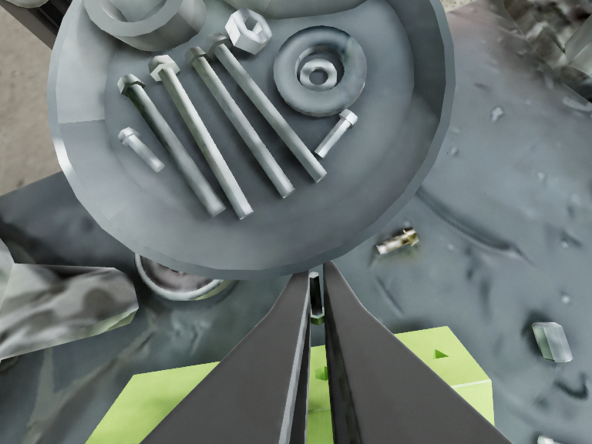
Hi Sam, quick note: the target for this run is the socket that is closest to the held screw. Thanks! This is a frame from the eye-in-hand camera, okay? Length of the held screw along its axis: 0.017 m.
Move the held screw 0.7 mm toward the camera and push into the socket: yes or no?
No. That move goes the wrong way. Swing the held screw's back end 8° away from the camera, pivoting on its leading end. Move the held screw 0.7 mm away from the camera. Then push it straight in.
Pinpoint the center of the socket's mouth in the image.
(324,373)
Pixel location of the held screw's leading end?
(318,319)
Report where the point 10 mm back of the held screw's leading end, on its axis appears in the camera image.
(315,293)
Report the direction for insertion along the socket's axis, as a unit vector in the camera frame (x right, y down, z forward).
[0.11, 0.99, 0.09]
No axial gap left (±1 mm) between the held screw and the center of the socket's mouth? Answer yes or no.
No
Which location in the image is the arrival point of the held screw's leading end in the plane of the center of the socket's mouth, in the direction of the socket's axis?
(324,374)
